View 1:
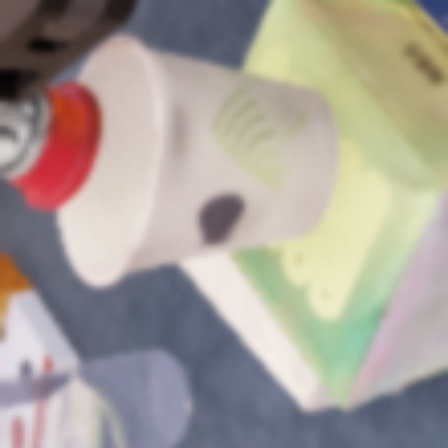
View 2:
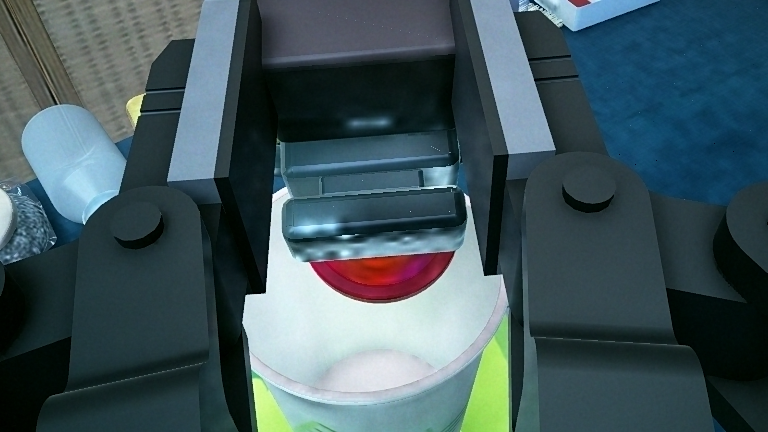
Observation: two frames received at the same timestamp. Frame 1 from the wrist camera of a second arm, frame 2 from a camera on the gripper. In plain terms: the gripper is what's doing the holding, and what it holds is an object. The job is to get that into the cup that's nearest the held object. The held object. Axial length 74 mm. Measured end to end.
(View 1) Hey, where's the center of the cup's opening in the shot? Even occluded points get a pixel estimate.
x=104, y=160
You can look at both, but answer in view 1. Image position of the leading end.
x=65, y=147
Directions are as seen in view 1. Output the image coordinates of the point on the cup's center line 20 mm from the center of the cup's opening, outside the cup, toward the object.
x=52, y=162
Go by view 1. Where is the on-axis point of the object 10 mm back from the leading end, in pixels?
x=45, y=140
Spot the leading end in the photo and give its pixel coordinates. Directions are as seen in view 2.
x=380, y=230
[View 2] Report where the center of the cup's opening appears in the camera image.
x=362, y=268
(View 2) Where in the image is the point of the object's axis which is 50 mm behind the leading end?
x=367, y=125
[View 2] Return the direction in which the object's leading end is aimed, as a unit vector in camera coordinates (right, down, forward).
[0.04, 0.38, 0.92]
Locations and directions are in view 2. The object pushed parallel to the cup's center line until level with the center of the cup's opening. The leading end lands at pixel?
x=384, y=265
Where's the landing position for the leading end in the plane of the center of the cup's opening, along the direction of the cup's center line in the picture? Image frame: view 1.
x=100, y=146
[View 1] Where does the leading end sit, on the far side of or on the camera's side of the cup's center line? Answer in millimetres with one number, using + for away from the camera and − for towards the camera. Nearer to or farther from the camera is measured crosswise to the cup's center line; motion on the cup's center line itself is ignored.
3.9
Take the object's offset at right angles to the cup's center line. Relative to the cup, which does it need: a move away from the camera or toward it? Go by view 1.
toward
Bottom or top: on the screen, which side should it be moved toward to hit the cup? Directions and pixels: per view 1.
bottom
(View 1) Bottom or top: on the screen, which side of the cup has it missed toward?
top
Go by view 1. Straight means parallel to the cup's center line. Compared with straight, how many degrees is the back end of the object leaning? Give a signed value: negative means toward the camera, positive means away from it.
-15°
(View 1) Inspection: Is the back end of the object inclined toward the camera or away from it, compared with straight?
The back end is inclined 15° toward the camera.
